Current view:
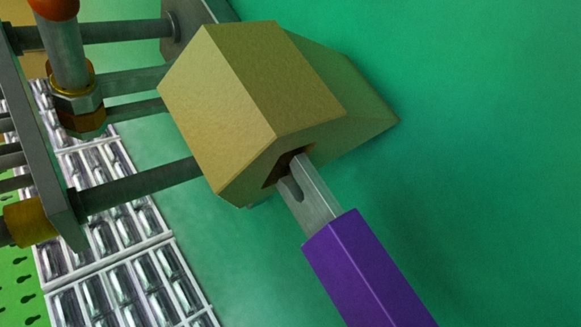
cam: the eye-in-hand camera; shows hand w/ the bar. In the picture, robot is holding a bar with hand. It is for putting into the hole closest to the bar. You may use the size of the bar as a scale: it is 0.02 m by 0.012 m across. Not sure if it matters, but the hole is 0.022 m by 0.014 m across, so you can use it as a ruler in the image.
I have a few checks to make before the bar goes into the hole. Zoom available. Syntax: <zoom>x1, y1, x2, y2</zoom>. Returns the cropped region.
<zoom>240, 87, 480, 327</zoom>
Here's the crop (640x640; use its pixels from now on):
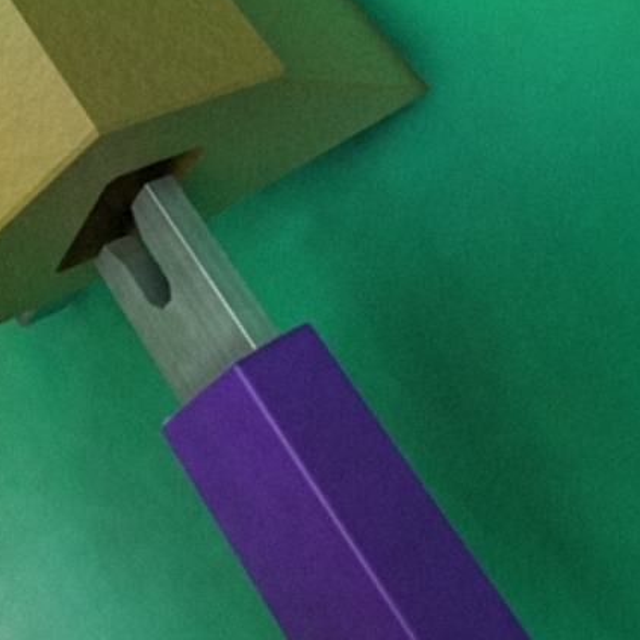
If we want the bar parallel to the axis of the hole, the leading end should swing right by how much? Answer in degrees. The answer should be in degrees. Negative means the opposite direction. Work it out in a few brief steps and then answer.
Leading end at [129, 220]
30 mm back along its center line: [277, 447]
If it were straight, that would be at [277, 446]
The difference has a component of 0.7 px left
At about 9.41 px/mm, that's 0.7 / 9.41 = 0.1 mm
Its rear end leans asin(0.1 / 30) = 0° that way
Answer: 0
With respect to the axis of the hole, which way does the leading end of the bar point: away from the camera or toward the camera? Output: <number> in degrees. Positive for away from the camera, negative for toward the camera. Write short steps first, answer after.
If it were straight, the bar would be seen about 74° from end-on
It's seen about 73° from end-on
Its rear end leans 74 - 73 = 1° toward the camera, so its leading end points away from the camera
Answer: 1
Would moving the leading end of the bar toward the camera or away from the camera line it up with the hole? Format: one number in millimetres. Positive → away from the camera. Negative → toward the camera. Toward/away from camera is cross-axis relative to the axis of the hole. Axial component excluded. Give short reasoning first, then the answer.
Leading end at [129, 220], hole at [126, 212]
Gap along the axis ≈ 1.1 mm
Pushed straight in, it lands at [125, 213]
Its miss has a component of 0.5 px toward the camera
Scale that way ≈ 2.49 px/mm
Offset = 0.5 / 2.49 = 0.2 mm
Answer: 0.2
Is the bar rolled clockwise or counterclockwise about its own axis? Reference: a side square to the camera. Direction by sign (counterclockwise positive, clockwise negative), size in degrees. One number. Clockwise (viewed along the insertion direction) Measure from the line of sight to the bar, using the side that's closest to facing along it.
-35
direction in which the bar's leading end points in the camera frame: [-0.52, -0.79, 0.31]
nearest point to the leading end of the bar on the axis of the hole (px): [131, 220]
